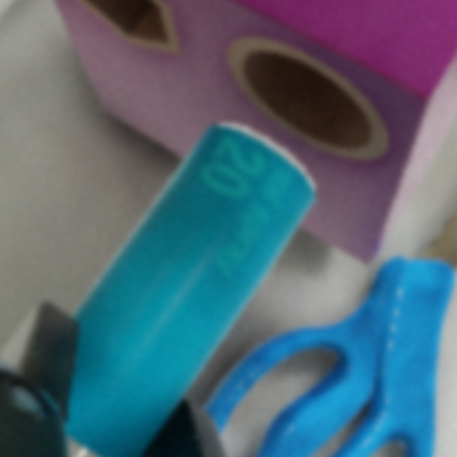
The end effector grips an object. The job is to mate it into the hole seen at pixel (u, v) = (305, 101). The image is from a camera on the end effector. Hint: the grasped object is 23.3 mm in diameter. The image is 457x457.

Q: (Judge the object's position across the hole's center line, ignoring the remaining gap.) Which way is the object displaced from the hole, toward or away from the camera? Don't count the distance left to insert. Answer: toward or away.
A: away
